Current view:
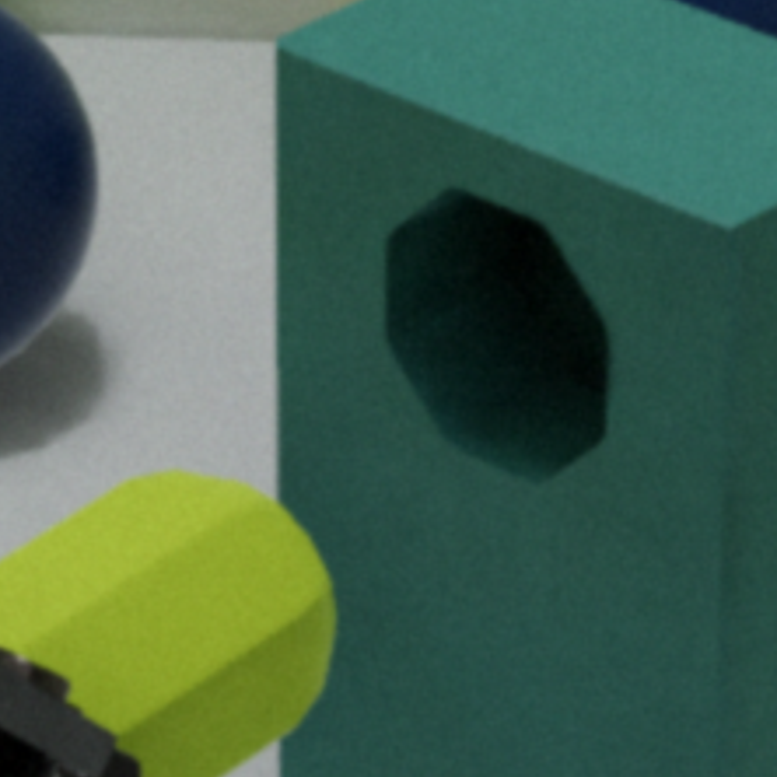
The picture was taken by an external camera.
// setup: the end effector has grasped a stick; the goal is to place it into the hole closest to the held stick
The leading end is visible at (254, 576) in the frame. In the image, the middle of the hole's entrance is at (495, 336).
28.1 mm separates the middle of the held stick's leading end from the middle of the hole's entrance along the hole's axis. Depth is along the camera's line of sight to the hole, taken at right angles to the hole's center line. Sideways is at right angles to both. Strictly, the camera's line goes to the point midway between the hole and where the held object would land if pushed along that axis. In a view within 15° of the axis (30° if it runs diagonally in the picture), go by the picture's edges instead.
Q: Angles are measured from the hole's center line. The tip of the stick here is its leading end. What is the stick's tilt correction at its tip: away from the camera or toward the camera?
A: The tip needs 2° toward the camera.
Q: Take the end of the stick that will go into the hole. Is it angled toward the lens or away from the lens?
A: Away from the lens
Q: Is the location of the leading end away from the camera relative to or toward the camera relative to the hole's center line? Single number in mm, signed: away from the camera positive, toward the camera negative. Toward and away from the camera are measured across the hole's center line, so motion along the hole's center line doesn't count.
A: -0.5
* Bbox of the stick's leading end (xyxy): [162, 466, 347, 685]
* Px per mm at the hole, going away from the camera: 10.0
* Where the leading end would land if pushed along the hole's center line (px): (546, 421)
